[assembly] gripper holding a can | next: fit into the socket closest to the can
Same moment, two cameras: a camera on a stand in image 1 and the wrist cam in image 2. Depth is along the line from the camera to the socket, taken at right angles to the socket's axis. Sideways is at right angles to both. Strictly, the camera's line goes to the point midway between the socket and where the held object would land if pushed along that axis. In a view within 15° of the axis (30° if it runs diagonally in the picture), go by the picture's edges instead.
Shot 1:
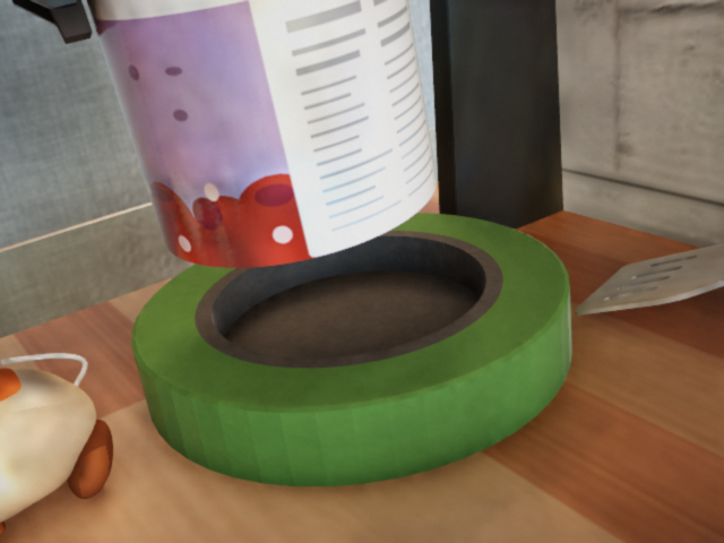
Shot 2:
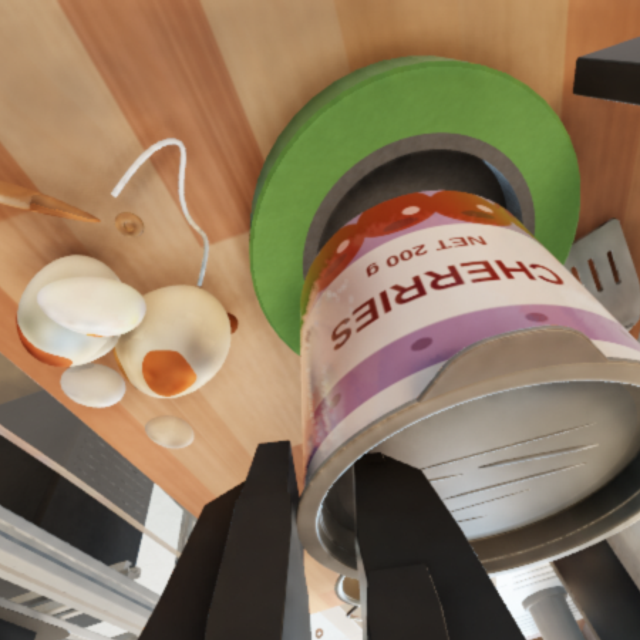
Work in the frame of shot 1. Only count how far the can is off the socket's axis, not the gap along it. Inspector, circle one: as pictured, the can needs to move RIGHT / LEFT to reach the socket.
Right

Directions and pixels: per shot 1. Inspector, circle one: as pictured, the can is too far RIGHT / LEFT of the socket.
Left

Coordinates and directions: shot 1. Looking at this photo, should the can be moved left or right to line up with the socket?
It should be moved right.

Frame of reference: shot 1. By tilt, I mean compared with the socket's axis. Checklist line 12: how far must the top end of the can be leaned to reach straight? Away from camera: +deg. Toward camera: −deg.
3°

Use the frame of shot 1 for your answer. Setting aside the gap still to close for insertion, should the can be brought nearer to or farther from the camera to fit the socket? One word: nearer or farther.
farther

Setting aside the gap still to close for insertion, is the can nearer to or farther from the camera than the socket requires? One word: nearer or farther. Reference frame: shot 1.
nearer

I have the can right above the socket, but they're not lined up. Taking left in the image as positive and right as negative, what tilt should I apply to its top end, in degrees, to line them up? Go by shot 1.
-4°

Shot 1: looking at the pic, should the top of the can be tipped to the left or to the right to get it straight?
right
